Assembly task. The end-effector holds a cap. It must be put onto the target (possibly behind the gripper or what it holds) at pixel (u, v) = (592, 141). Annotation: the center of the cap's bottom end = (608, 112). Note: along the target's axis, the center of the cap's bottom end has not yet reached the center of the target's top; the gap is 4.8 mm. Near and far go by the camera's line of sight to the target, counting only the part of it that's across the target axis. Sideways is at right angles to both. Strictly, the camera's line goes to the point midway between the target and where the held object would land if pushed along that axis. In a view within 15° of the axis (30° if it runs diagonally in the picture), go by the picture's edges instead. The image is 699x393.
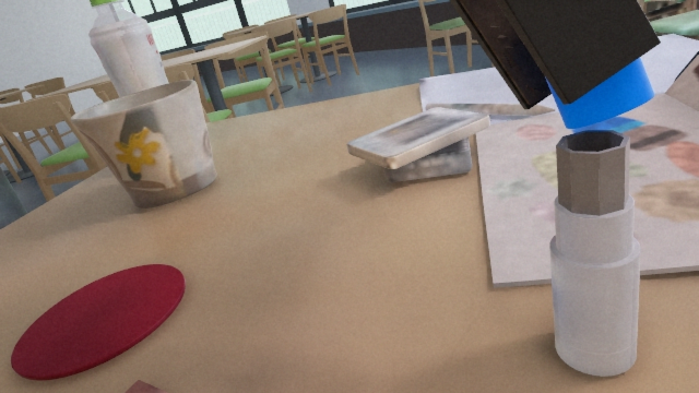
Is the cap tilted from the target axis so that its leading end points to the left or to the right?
Right
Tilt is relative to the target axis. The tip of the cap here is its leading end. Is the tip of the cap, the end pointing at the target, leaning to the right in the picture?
Yes
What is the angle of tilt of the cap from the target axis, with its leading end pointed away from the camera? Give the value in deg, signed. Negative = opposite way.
-9.2
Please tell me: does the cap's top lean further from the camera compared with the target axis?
Yes
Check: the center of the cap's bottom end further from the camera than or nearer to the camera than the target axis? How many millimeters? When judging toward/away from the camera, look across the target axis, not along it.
Further, 10.6 mm
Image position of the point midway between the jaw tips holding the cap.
(580, 78)
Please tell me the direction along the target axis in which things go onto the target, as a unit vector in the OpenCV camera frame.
[0.23, 0.89, 0.41]
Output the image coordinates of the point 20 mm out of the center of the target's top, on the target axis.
(591, 71)
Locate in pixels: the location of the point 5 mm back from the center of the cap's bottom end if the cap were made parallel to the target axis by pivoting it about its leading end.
(608, 95)
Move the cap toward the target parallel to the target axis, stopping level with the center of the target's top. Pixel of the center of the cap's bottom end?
(608, 127)
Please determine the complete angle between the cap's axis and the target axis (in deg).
20.7°
